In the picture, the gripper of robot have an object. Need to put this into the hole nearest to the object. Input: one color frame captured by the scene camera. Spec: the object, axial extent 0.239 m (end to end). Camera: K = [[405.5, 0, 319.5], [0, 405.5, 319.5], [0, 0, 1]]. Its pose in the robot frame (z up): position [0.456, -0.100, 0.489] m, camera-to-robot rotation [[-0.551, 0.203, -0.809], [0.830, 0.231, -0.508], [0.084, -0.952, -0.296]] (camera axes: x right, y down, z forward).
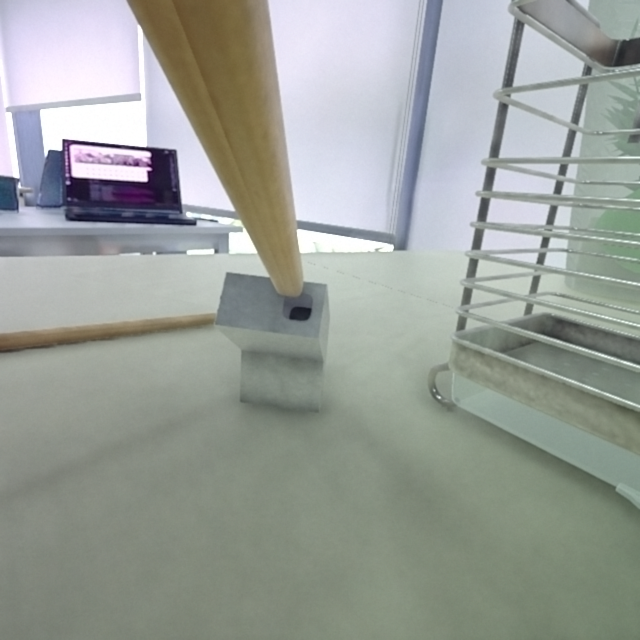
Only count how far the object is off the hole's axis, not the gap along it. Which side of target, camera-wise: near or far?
Far.
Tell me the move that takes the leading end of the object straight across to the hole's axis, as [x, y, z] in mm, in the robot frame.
[1.4, 3.7, -4.6]
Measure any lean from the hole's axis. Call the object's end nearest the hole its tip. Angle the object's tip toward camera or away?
toward
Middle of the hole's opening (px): (297, 306)
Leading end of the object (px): (290, 284)
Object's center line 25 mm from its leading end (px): (283, 262)
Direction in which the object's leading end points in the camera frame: [-0.01, 0.11, 0.99]
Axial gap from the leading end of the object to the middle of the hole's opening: 3 mm
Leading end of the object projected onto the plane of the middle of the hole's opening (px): (291, 288)
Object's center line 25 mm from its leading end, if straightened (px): (277, 245)
